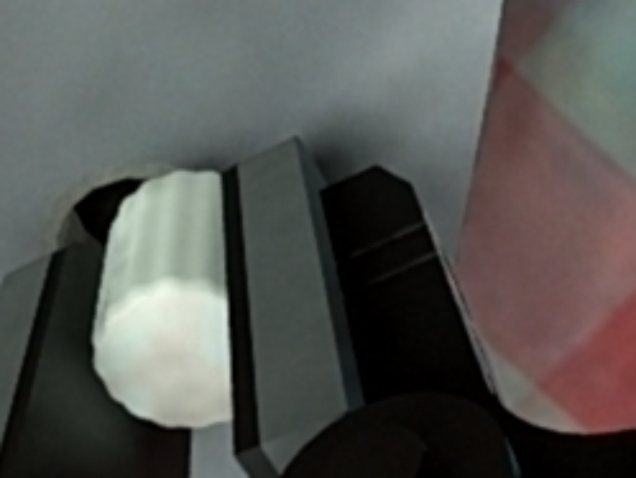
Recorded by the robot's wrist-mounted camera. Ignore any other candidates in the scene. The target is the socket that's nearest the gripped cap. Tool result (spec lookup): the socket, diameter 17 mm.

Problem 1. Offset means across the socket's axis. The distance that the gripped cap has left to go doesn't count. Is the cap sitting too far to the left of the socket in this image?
No
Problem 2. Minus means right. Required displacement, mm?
4.4 mm
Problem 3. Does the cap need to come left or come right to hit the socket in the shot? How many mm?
Left, 4.4 mm
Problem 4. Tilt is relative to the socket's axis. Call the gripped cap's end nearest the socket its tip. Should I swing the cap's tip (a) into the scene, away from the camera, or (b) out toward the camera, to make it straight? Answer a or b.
b
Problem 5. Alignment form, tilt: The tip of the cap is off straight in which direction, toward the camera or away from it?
The tip is off straight by 3.4° away from the camera.
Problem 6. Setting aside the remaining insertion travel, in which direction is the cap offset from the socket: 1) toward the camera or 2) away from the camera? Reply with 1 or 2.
1
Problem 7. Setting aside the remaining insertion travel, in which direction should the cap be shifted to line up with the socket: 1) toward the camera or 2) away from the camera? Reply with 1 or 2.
2
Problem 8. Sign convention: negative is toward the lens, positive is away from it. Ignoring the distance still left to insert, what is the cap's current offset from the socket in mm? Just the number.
-3.9
